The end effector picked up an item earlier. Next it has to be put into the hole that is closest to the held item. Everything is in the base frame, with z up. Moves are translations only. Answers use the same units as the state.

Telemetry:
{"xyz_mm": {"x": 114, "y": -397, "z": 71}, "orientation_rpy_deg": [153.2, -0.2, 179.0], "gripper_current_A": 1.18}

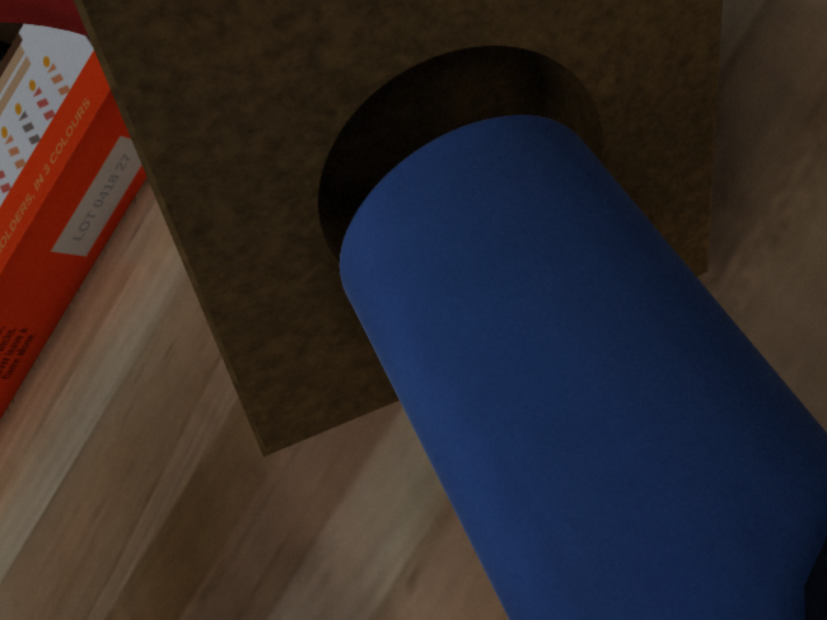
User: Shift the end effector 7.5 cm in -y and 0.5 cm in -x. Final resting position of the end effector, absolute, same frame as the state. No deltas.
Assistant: {"x": 109, "y": -472, "z": 71}
